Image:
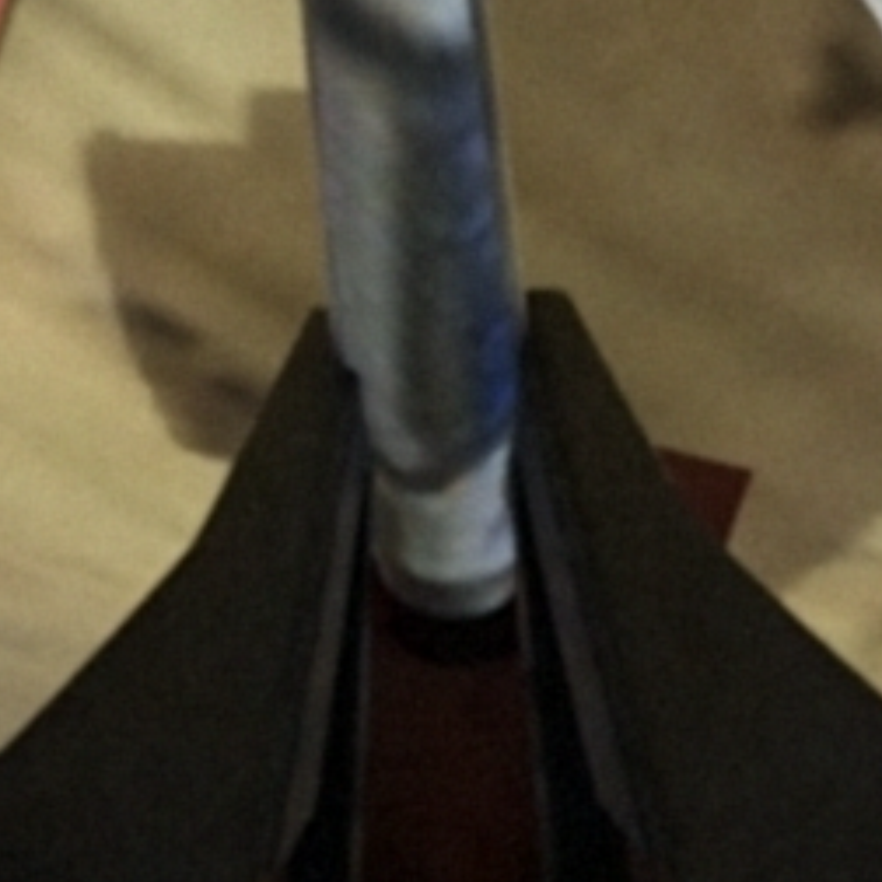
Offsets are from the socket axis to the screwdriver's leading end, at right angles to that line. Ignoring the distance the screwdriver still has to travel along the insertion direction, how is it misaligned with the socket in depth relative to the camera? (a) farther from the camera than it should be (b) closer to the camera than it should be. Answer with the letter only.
a
